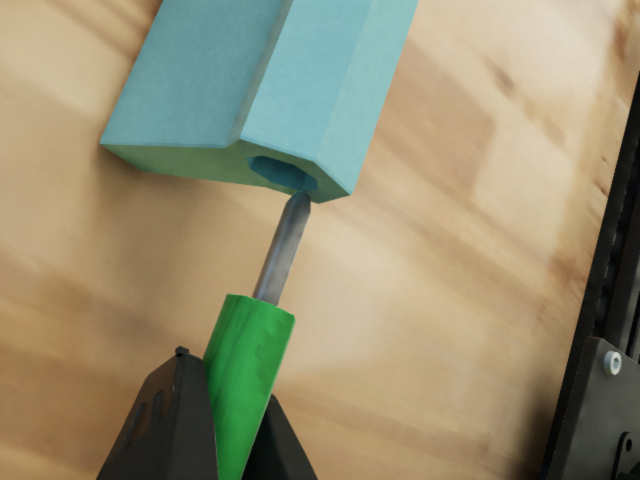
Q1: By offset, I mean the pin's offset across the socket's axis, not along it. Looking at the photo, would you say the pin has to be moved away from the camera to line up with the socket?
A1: No

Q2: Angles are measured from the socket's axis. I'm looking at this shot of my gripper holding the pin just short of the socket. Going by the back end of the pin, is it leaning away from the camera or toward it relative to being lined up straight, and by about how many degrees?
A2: Toward the camera, 2°

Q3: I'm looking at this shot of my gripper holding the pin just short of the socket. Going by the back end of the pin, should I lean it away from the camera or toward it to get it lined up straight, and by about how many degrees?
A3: Away from the camera, 2°

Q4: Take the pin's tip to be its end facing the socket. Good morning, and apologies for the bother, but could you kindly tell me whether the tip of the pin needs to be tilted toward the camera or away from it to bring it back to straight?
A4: Toward

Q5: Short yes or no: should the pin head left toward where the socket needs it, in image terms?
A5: Yes

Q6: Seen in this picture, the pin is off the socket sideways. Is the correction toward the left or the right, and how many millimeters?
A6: Toward the left, 5.0 mm
